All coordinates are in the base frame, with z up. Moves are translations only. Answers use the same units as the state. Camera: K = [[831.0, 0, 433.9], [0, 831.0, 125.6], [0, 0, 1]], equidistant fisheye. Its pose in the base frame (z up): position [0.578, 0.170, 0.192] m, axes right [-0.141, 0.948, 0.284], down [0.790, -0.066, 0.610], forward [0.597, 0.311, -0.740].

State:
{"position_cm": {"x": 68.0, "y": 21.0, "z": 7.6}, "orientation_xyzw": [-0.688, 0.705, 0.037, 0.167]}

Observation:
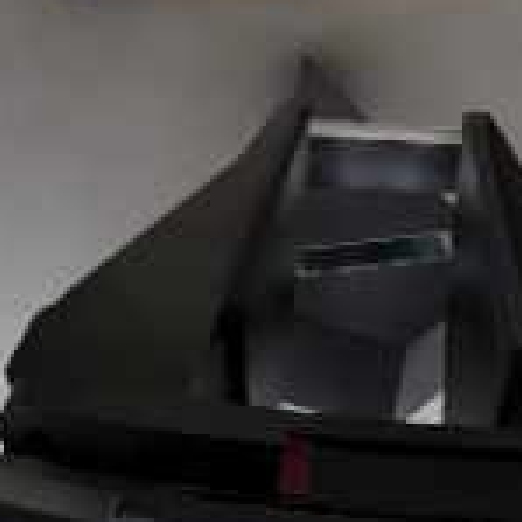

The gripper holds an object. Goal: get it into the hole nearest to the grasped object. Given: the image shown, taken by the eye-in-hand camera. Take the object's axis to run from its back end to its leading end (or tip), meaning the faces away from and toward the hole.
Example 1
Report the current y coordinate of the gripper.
21.0 cm

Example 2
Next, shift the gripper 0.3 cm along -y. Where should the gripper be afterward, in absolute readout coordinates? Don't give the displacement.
{"x": 68.0, "y": 20.7, "z": 7.6}
